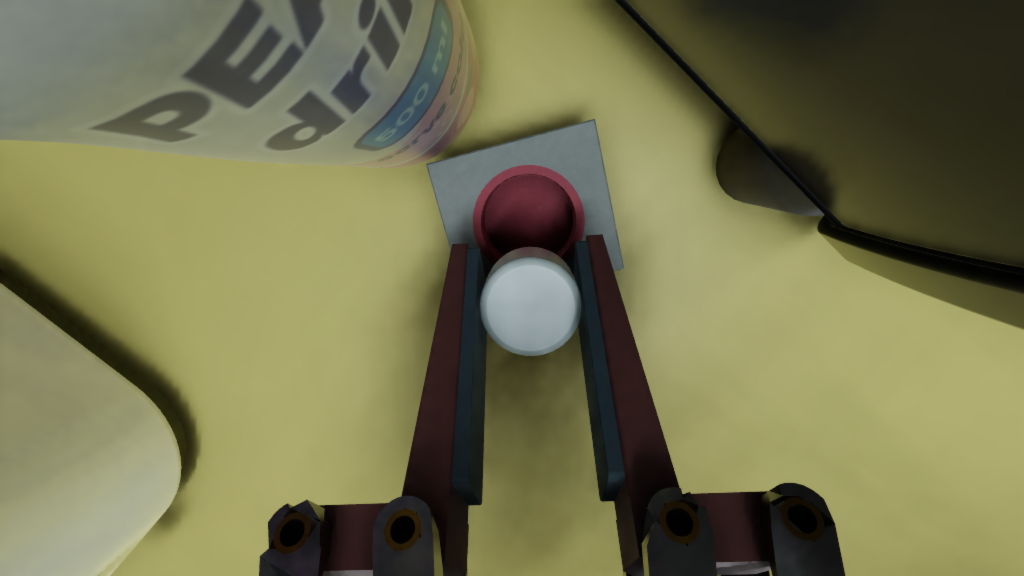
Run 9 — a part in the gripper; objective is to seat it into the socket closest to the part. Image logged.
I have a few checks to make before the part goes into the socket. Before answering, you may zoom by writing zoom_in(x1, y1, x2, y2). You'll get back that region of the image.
zoom_in(340, 50, 700, 410)
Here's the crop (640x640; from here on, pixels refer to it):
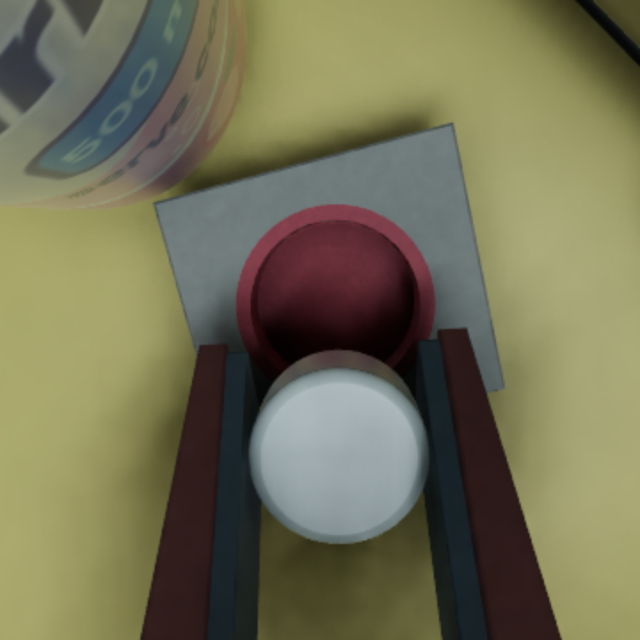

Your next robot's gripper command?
Move the part 18.4 mm up in the image. Then slide it straight in.
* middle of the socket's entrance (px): (334, 307)
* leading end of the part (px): (338, 429)
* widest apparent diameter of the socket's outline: 171 px
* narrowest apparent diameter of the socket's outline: 169 px
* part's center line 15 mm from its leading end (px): (338, 451)
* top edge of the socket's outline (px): (335, 219)
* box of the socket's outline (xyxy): [250, 220, 419, 390]
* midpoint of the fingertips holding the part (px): (335, 392)
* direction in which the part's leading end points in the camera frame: [0.04, -0.20, 0.98]
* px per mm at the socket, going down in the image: 5.6
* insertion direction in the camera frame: [0.05, -0.23, 0.97]
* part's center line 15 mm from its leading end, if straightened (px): (338, 454)
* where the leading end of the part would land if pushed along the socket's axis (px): (339, 406)
